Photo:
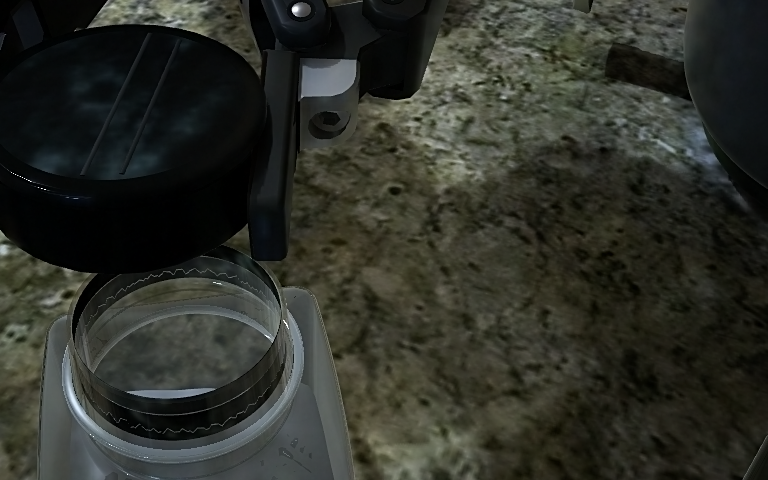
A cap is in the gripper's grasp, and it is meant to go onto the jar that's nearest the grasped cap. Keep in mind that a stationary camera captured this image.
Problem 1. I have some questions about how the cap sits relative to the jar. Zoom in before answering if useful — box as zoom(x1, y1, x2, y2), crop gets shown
zoom(0, 0, 460, 460)
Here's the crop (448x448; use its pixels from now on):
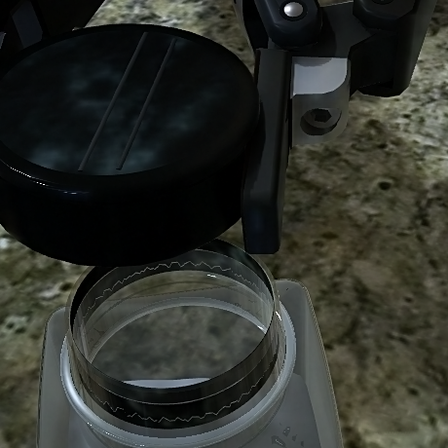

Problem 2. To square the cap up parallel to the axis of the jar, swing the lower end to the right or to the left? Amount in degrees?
1° right

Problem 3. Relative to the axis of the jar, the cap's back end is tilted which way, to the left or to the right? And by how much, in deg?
1° right

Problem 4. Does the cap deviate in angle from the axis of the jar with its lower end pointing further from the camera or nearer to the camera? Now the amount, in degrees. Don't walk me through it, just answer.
2° nearer

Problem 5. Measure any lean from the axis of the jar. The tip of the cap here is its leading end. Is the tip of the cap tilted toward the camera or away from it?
toward

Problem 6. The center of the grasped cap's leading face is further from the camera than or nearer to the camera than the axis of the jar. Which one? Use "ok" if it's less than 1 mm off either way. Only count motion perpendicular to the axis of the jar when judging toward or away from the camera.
Further

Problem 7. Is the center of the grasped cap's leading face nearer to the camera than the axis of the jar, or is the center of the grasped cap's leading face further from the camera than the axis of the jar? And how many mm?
6 mm further

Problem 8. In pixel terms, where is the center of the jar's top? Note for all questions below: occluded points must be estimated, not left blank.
(173, 305)

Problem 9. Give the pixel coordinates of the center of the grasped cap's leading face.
(128, 173)

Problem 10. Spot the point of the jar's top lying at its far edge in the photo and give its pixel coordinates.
(160, 230)

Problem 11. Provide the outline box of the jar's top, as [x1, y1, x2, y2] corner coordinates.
[63, 230, 279, 392]

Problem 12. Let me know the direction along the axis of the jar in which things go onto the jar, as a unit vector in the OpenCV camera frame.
[-0.04, 0.70, 0.72]

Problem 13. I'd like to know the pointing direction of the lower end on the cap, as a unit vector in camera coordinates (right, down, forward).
[-0.05, 0.72, 0.69]

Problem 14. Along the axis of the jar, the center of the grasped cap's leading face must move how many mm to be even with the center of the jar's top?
36 mm

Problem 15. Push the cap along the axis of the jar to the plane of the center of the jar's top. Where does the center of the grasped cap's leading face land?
(149, 290)
